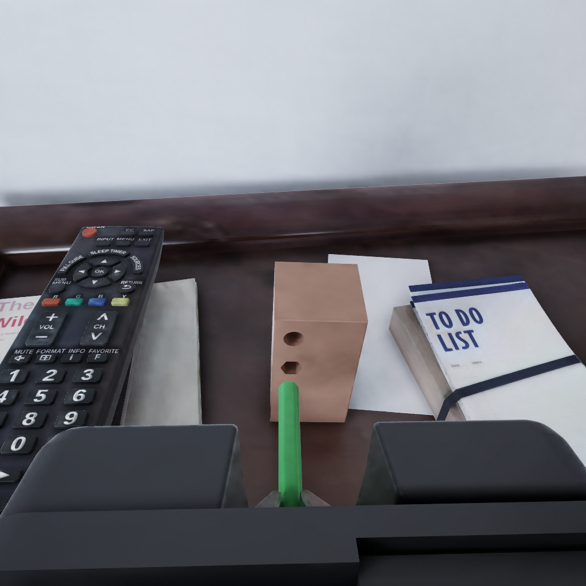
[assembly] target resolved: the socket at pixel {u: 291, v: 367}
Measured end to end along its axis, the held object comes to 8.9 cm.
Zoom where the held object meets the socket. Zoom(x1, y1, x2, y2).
zoom(200, 280, 370, 450)
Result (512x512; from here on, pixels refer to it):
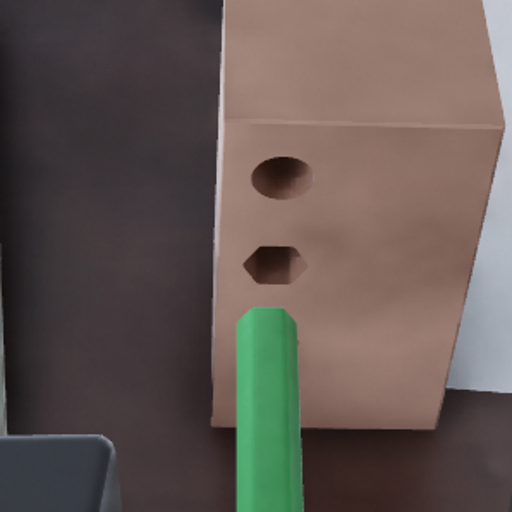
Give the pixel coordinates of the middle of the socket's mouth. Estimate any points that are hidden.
(275, 265)
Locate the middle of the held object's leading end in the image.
(266, 321)
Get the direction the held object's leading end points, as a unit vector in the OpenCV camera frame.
[-0.02, -0.69, 0.72]
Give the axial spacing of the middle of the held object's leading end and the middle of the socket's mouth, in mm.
21.1
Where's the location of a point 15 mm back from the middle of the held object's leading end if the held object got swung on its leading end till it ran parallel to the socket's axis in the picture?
(268, 422)
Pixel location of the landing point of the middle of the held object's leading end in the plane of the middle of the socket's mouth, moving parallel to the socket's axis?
(264, 197)
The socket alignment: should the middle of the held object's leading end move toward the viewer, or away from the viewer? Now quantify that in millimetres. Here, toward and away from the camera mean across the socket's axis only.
15.0 mm away
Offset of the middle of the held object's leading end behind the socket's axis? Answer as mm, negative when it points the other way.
-15.0
